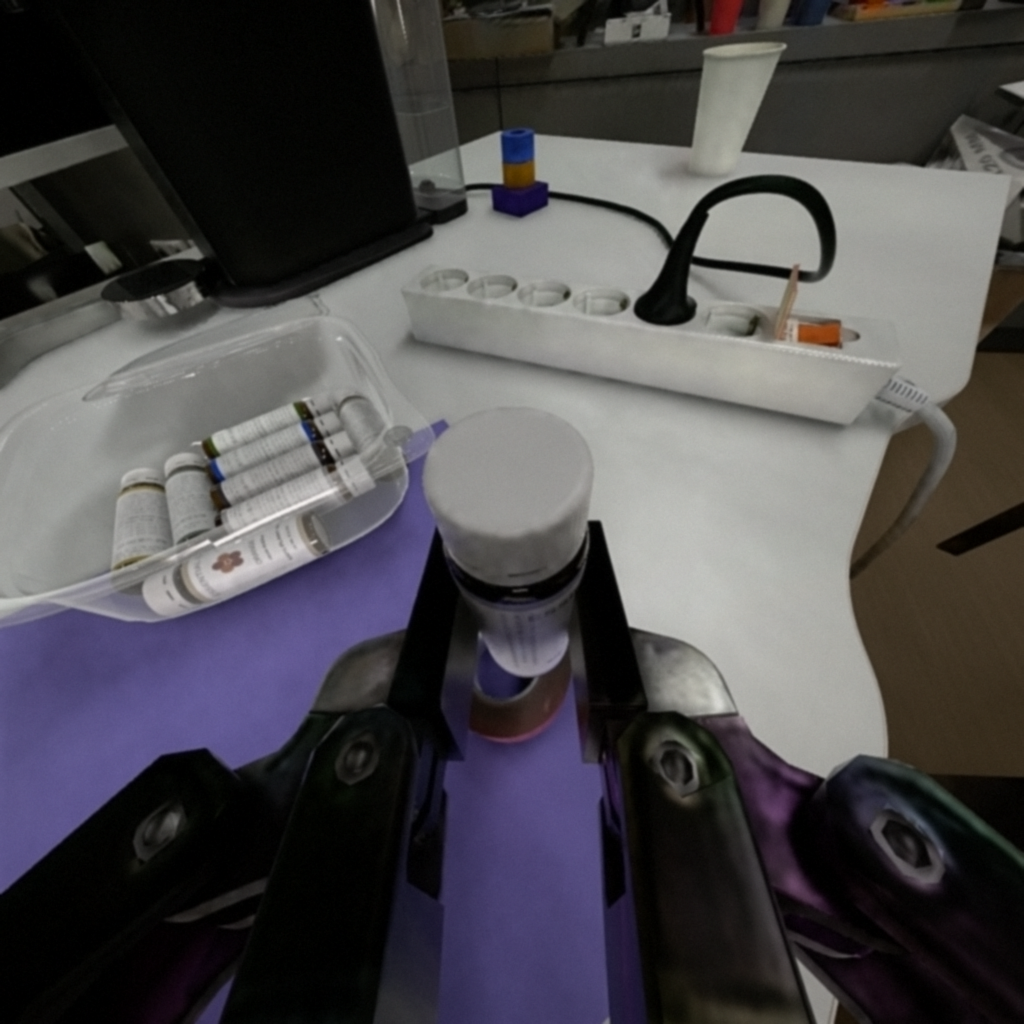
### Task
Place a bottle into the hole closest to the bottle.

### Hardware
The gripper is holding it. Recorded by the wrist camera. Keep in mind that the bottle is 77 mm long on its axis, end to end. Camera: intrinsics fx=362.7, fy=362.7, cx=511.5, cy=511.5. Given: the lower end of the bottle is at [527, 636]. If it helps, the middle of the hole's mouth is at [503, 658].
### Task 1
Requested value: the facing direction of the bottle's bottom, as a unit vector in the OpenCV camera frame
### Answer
[0.07, 0.56, 0.82]
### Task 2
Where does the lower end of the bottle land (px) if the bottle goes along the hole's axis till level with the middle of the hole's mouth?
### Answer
[530, 661]
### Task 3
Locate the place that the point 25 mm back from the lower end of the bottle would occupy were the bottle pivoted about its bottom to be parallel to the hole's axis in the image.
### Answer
[524, 607]
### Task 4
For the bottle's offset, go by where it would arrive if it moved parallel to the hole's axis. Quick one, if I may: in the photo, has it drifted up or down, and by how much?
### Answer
Down, 1.2 mm
